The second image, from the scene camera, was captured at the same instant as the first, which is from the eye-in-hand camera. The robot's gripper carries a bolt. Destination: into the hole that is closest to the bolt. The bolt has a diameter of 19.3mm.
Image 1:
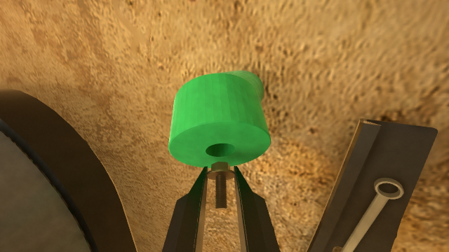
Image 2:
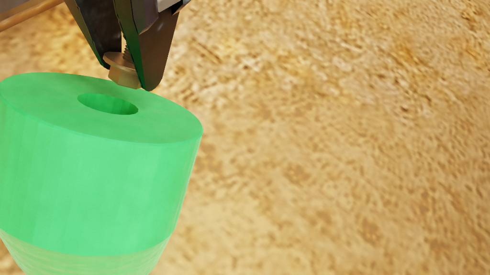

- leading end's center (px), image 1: (220, 164)
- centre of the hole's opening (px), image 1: (220, 150)
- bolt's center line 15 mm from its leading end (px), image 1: (221, 187)
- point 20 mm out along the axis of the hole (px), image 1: (223, 179)
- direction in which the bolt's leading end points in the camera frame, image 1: [-0.02, -0.81, 0.58]
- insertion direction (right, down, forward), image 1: [-0.08, -0.82, 0.56]
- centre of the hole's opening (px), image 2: (108, 103)
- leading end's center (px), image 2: (126, 82)
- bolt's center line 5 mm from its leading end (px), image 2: (130, 69)
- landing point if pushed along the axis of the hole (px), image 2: (122, 103)
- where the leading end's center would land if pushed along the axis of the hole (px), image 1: (220, 154)

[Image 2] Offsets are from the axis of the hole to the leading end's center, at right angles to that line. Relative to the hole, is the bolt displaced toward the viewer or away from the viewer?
Away from the viewer

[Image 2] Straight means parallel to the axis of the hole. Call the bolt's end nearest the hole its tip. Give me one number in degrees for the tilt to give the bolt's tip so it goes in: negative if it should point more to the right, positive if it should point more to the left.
-1.9°

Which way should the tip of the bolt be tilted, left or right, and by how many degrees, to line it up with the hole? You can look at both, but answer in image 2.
Right, 1.9 degrees
